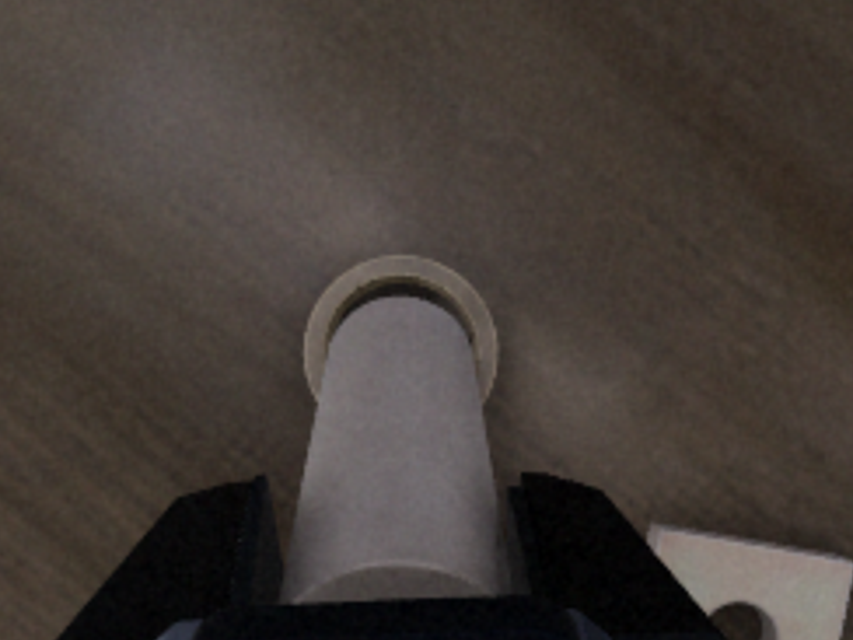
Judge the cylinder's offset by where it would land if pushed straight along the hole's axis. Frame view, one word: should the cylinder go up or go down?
up
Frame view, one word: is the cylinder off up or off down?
down
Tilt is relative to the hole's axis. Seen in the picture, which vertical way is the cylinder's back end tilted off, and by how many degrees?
Down, 23°
